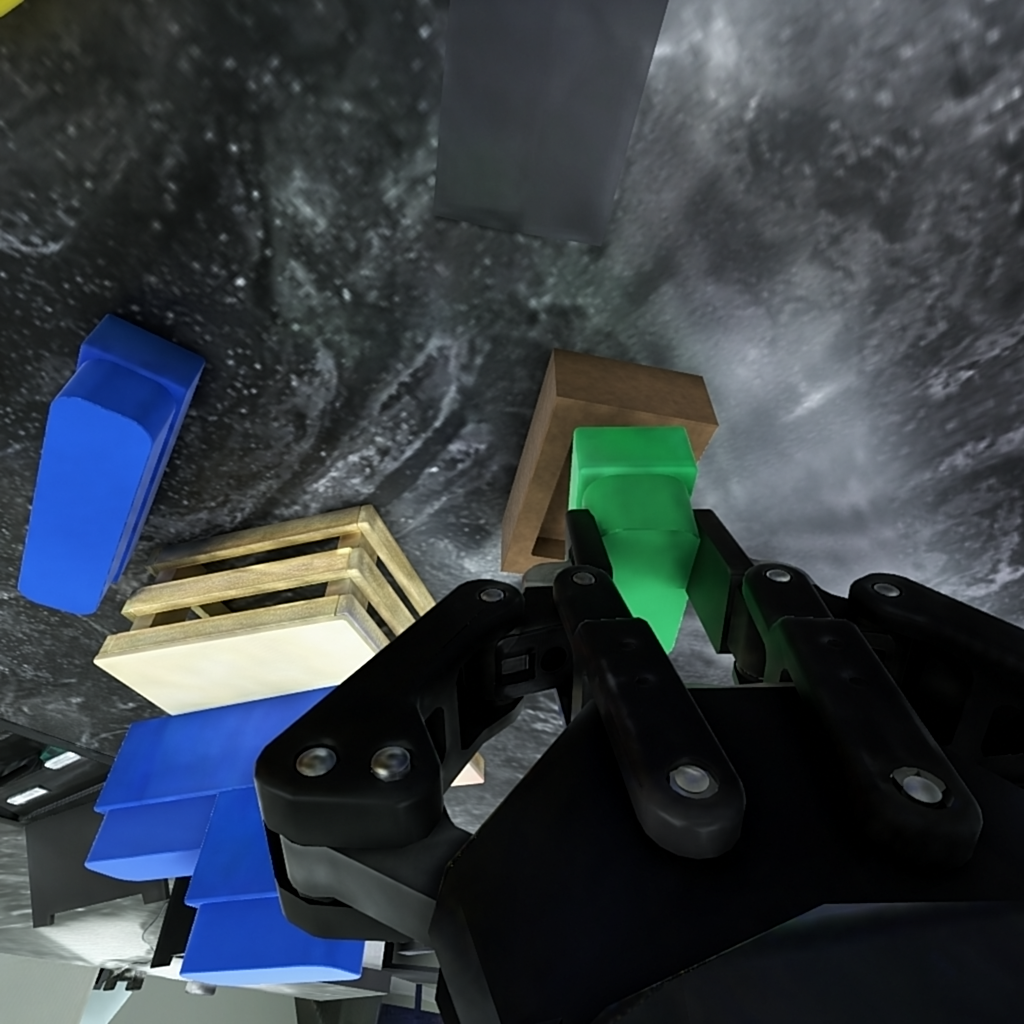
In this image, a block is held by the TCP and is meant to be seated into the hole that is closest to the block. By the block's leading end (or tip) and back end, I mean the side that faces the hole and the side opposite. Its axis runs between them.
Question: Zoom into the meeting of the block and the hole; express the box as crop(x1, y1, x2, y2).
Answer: crop(480, 270, 940, 730)
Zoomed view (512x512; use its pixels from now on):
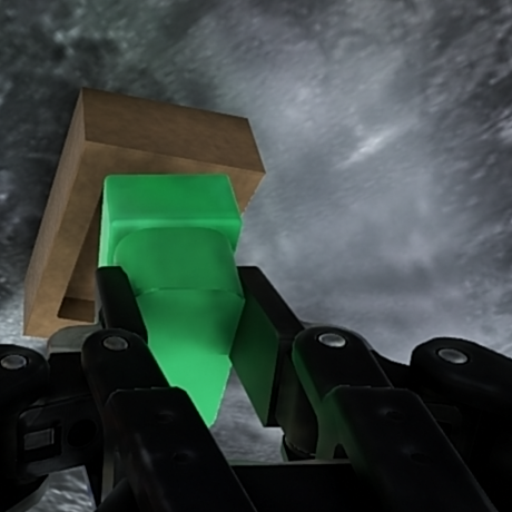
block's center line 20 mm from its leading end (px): (162, 315)

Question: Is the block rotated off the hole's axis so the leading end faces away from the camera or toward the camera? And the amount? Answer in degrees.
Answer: away, 1°
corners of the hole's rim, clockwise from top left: (105, 180), (211, 198), (143, 330), (55, 317)

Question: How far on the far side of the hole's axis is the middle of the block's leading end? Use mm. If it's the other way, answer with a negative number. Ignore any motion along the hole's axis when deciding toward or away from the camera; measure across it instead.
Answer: -19.8
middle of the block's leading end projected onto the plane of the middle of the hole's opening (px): (147, 215)
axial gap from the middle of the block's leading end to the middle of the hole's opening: 19.9 mm

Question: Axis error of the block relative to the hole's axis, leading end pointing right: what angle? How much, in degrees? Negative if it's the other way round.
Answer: -1
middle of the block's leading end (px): (154, 262)
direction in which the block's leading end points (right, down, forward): [0.00, -0.71, 0.71]

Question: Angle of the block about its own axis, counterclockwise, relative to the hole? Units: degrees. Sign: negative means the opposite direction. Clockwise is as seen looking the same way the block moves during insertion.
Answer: 13
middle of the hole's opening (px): (126, 263)

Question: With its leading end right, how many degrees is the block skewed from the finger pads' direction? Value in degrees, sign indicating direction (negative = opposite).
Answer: 0
